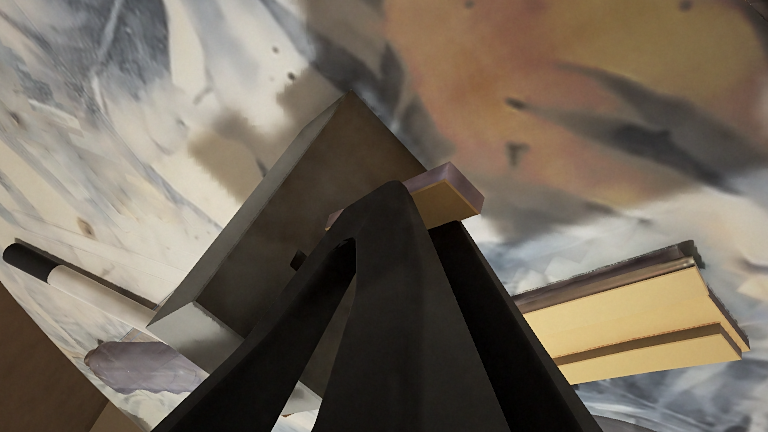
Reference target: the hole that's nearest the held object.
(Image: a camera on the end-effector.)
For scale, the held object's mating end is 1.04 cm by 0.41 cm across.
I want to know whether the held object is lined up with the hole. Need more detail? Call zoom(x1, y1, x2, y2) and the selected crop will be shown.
zoom(230, 100, 510, 380)
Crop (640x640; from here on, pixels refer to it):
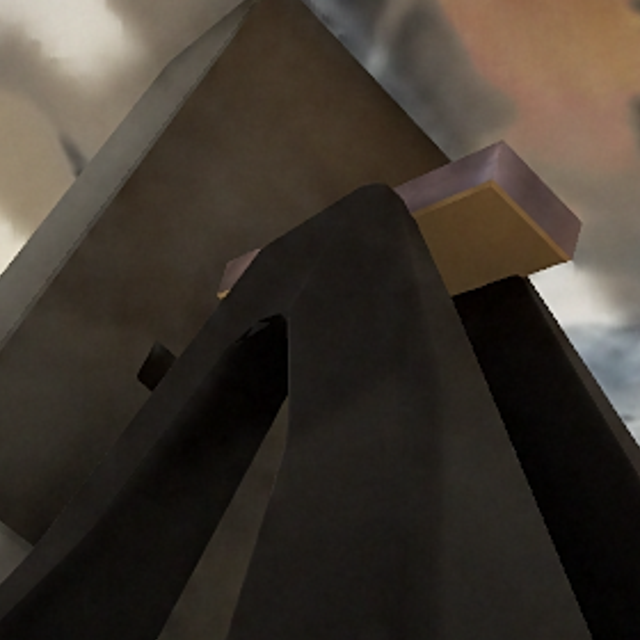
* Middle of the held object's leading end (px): [251, 312]
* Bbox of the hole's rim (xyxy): [133, 339, 240, 451]
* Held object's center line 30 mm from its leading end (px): [498, 223]
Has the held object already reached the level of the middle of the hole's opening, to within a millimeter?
No
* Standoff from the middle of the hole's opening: 4 mm
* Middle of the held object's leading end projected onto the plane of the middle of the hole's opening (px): [227, 325]
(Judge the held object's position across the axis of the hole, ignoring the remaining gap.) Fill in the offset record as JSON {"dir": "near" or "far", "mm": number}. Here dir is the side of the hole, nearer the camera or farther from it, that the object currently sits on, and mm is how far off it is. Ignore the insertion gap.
{"dir": "far", "mm": 8}
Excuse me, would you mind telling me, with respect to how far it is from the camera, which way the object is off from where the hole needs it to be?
Too far from the camera
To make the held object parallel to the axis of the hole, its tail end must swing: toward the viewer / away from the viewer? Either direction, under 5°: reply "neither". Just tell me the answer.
neither
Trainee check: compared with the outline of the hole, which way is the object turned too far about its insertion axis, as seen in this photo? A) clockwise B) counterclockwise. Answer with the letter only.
B
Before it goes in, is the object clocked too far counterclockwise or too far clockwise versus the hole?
counterclockwise
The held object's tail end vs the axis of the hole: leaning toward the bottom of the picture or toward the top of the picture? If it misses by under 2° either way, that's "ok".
Down
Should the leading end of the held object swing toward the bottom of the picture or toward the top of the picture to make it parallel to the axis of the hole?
Down
